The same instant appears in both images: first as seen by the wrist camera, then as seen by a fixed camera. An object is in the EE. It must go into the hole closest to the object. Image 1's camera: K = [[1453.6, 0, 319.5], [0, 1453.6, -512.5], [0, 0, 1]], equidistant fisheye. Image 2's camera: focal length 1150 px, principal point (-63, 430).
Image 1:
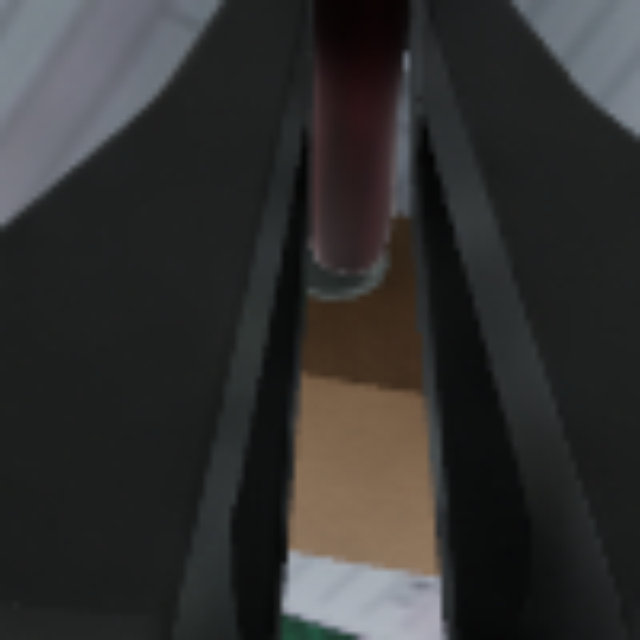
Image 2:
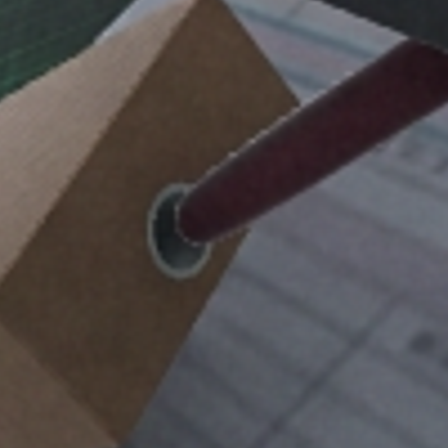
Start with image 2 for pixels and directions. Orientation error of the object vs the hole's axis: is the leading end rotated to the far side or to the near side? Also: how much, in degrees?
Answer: Far side, 8.3 degrees

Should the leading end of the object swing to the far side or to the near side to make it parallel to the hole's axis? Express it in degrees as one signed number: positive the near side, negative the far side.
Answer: 8.3

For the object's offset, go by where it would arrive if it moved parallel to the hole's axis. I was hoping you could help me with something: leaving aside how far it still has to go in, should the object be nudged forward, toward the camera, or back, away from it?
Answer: back

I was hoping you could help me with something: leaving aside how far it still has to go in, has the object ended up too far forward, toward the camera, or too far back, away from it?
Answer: forward

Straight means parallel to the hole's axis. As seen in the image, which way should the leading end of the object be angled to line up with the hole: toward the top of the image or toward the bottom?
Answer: top
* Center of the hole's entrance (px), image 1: (331, 261)
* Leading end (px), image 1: (347, 257)
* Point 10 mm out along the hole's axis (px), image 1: (331, 211)
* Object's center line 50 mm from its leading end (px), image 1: (359, 31)
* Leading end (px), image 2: (189, 223)
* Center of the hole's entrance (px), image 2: (181, 230)
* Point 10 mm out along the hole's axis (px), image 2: (243, 209)
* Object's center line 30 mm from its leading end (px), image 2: (369, 106)
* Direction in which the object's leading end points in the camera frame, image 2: [-0.36, 0.20, 0.91]
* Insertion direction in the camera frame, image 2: [-0.53, 0.10, 0.84]
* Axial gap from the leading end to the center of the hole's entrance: 4.3 mm
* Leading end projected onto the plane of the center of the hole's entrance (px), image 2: (164, 232)
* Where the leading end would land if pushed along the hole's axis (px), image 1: (347, 277)

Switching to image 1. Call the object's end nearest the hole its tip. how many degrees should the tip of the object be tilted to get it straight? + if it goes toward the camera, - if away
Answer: +12.1°

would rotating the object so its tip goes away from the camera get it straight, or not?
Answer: no
